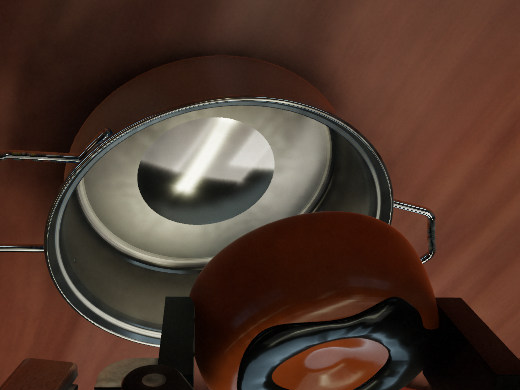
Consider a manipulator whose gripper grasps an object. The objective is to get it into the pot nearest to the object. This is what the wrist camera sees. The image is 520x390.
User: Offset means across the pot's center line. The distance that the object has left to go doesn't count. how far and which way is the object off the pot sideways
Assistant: 16.9 mm right
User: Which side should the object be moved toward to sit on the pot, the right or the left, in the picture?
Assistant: left
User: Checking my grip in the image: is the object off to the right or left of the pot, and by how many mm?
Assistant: Right, 16.9 mm
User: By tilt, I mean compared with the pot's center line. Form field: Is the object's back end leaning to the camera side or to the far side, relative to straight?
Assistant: The back end leans 4° to the far side.
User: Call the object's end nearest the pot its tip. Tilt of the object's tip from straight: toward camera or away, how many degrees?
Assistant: Toward, 4°
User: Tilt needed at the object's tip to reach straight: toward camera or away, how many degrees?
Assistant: Away, 4°
